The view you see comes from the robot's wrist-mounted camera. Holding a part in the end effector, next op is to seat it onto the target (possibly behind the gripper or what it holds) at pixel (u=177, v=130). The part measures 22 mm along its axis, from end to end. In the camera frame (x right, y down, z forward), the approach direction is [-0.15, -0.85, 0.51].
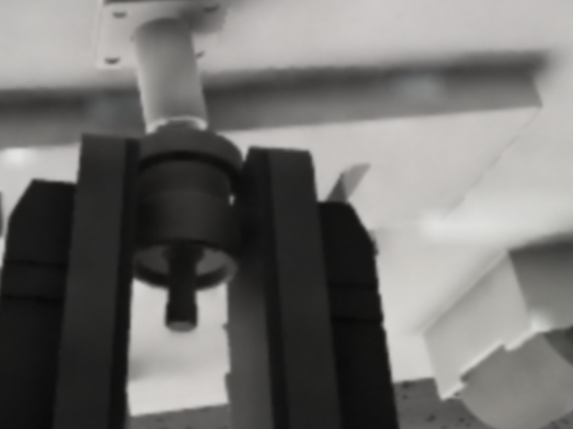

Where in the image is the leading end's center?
[184, 157]
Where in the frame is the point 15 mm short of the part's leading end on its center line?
[182, 268]
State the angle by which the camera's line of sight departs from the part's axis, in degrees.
59
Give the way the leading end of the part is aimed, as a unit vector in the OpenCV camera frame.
[0.03, -0.79, 0.61]
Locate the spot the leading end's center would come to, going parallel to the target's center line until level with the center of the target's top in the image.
[175, 106]
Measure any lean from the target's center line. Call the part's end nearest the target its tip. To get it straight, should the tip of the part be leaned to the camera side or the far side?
Lean it 7° to the camera side.
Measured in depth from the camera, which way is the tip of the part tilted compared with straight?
Away from the camera
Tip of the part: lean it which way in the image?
Left
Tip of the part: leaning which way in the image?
Right
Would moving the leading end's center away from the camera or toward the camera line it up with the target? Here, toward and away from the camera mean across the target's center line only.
away
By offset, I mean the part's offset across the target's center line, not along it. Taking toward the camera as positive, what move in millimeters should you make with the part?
-6.9 mm
